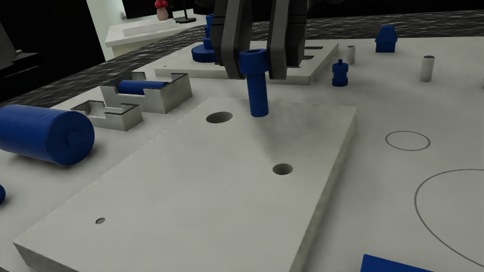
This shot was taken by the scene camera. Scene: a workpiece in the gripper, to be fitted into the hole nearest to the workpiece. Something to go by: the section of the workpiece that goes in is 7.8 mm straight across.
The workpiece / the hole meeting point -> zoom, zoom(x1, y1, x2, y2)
zoom(180, 10, 370, 200)
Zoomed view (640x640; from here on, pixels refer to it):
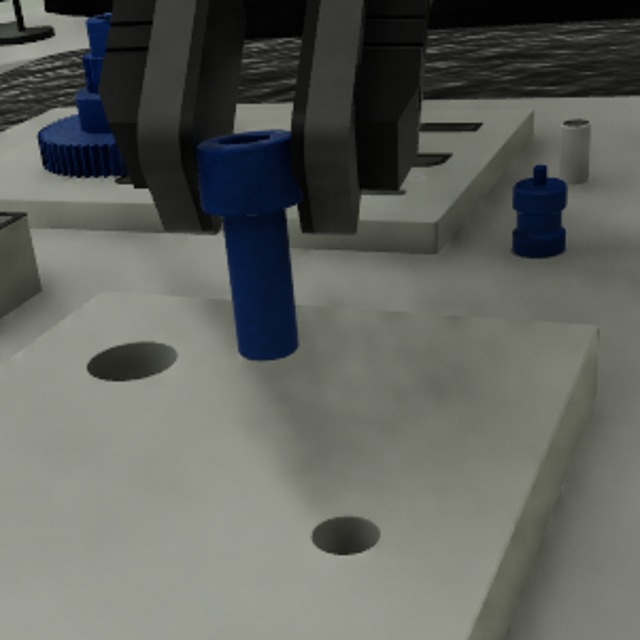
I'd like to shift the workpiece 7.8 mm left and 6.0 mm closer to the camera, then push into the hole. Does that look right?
No. That move goes the wrong way. Swing the workpiece's back end 5 degrees closer to the camera, pivoting on its lower end. Shift the workpiece 7.8 mm right and 6.0 mm closer to the camera. Then guide it straight in.
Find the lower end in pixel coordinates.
[268, 351]
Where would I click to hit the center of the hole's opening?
[345, 534]
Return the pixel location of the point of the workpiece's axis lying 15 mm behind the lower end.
[256, 236]
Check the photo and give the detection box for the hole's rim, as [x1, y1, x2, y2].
[312, 515, 379, 553]
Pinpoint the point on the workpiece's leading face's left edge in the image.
[238, 354]
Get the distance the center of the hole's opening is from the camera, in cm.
14.7 cm
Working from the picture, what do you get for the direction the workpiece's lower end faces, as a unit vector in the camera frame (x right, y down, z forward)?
[0.12, 0.92, 0.38]
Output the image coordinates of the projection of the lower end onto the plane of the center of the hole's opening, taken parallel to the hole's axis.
[286, 514]
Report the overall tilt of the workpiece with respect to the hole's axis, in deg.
5
